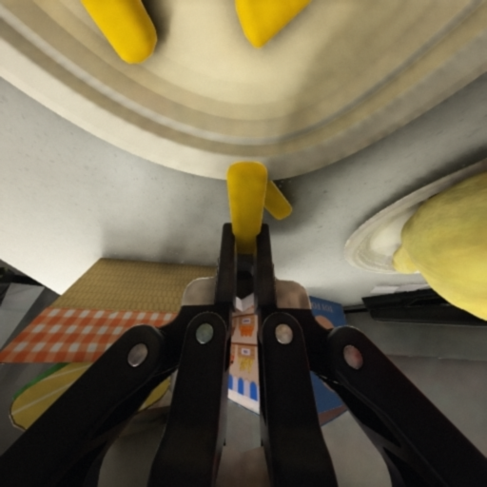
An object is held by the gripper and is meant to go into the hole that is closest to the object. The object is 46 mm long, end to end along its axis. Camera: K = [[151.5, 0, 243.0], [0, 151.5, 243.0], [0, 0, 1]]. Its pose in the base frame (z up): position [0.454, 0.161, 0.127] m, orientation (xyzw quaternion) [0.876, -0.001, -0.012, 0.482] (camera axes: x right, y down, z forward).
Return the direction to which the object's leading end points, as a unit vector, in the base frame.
[0.00, -1.00, 0.02]
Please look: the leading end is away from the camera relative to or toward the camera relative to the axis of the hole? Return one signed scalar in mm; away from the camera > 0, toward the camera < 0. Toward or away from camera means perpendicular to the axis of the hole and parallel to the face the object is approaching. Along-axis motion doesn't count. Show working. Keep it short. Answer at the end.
Leading end at (246, 248), hole at (241, 270)
Gap along the axis ≈ 10.7 mm
Pushed straight in, it lands at (246, 257)
Its miss has a component of 12.5 px away from the camera
Scale that way ≈ 1.56 px/mm
Offset = 12.5 / 1.56 = 8.0 mm
Answer: +8.0
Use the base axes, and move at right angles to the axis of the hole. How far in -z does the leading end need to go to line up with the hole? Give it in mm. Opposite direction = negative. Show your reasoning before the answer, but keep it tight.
Move right ≈ -3.0 mm, along [1.00, 0.00, -0.04]
Move away from the camera ≈ -8.0 mm, along [-0.04, 0.00, -1.00]
z: -3.0 × -0.04 + -8.0 × -1.0 = 8.1 mm
Answer: -8.1
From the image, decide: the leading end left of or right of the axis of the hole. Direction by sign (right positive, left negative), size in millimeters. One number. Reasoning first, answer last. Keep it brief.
Leading end at (246, 248), hole at (241, 270)
Gap along the axis ≈ 10.7 mm
Pushed straight in, it lands at (246, 257)
Its miss has a component of 5.1 px right
Scale that way ≈ 1.7 px/mm
Offset = 5.1 / 1.7 = 3.0 mm
Answer: +3.0
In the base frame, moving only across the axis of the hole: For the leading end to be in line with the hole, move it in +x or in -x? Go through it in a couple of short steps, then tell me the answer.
Move right ≈ -3.0 mm, along [1.00, 0.00, -0.04]
Move away from the camera ≈ -8.0 mm, along [-0.04, 0.00, -1.00]
x: -3.0 × 1.0 + -8.0 × -0.04 = -2.7 mm
Answer: -x
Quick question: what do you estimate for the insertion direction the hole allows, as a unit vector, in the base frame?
[0.00, -1.00, 0.00]
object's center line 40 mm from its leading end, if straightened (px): (246, 185)
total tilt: 1 degree
